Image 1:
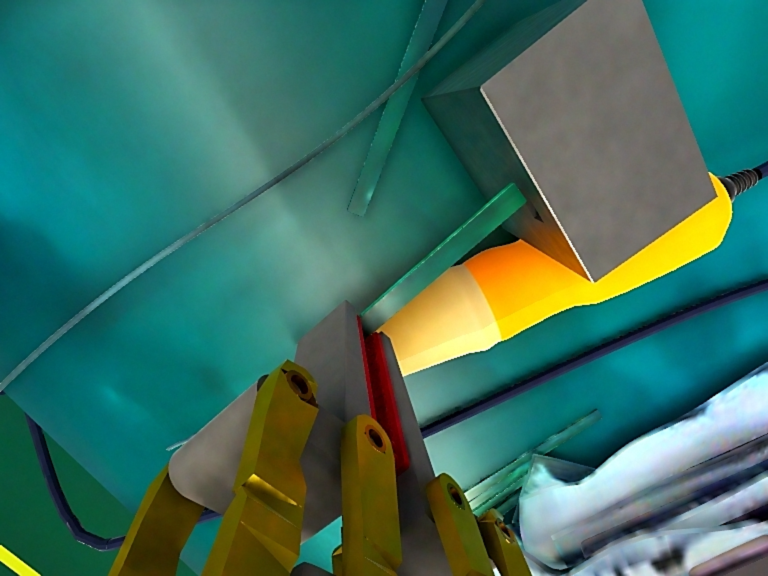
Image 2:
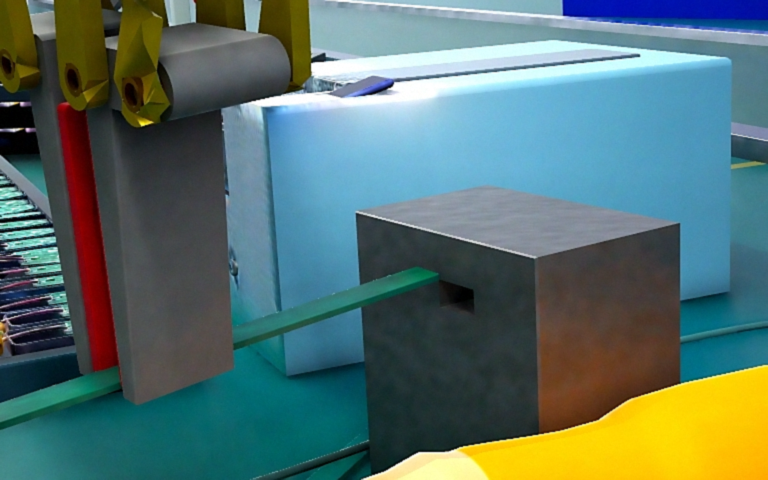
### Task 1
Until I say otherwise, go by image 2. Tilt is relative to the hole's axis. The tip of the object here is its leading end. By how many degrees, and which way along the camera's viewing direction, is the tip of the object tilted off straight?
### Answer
4° away from the camera

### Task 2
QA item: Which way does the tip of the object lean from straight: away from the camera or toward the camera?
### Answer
The tip leans 4° away from the camera.

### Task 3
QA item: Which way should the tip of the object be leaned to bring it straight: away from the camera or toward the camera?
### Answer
The tip should be leaned 4° toward the camera.

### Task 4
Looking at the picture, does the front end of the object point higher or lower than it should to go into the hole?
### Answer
higher

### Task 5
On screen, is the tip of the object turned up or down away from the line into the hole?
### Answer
up

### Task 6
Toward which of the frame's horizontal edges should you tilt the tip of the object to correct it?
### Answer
Toward the bottom edge

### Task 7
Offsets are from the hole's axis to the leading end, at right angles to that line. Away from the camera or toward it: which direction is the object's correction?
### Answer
Toward the camera.

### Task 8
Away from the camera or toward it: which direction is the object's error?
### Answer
Away from the camera.

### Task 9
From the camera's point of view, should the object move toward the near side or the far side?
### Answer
Toward the near side.

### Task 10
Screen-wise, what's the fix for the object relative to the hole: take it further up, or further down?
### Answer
Take it further down on the screen.

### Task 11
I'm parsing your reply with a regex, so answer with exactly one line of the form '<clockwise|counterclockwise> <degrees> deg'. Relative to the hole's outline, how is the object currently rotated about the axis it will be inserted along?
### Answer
clockwise 5 deg

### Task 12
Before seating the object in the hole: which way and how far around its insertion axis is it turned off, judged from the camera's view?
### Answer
clockwise 5°
